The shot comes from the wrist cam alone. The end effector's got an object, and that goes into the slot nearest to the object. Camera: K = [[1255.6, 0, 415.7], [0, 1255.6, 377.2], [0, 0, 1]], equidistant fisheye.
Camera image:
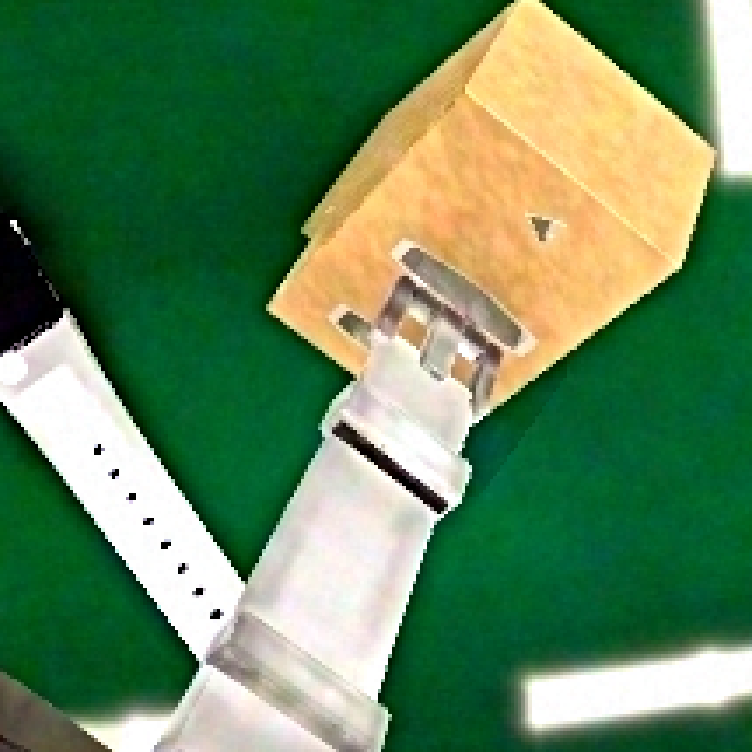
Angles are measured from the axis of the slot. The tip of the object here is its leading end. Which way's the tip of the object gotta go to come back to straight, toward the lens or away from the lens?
Toward
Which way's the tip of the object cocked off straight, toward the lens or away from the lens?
Away
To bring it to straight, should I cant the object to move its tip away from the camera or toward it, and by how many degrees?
Tip toward the camera, 14.0°
